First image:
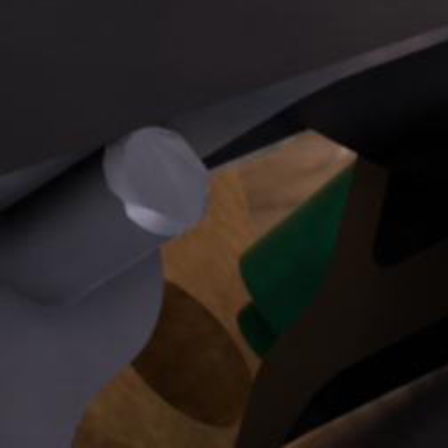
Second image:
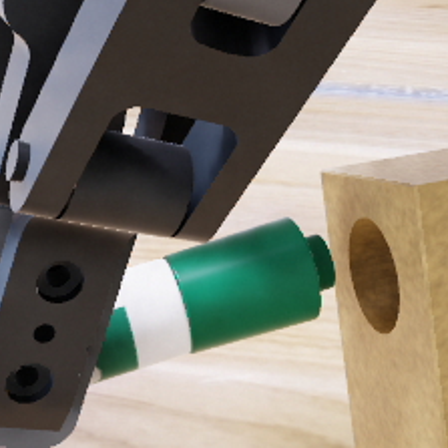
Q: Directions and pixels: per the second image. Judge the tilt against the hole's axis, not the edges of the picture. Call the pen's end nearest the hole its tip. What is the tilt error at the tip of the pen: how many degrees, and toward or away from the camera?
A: 4° toward the camera
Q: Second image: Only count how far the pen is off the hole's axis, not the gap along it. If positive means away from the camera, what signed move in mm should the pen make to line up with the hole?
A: -4 mm
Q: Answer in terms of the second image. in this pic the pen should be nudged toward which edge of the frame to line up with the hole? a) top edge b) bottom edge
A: b
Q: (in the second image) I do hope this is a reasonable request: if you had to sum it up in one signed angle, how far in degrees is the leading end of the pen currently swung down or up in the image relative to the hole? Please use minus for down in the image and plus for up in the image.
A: +5°
